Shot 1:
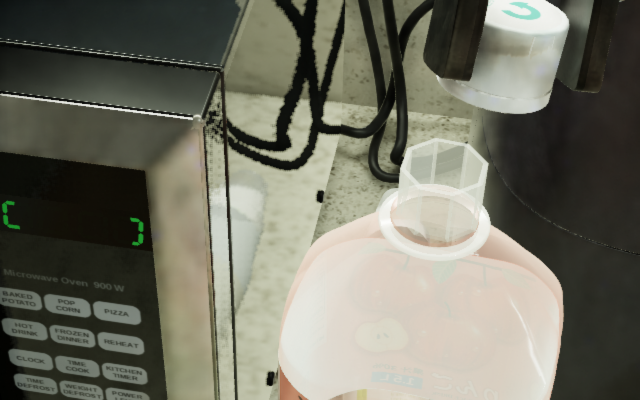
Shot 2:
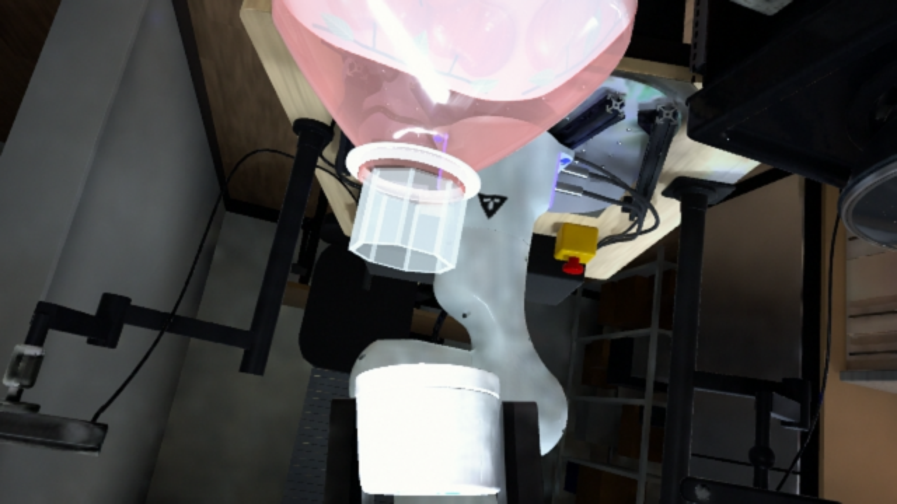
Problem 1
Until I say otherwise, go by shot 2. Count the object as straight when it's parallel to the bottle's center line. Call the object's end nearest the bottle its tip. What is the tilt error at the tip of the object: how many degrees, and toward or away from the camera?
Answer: 10° away from the camera

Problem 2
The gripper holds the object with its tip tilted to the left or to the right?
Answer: The tip is tilted to the left.

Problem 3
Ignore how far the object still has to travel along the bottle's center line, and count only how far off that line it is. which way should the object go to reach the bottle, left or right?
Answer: left

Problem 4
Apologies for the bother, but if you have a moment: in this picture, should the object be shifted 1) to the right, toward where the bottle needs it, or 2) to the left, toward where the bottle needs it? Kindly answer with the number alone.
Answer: 2

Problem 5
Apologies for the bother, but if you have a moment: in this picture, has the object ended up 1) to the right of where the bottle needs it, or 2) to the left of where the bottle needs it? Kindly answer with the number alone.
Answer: 1

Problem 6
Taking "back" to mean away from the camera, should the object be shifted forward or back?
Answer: back
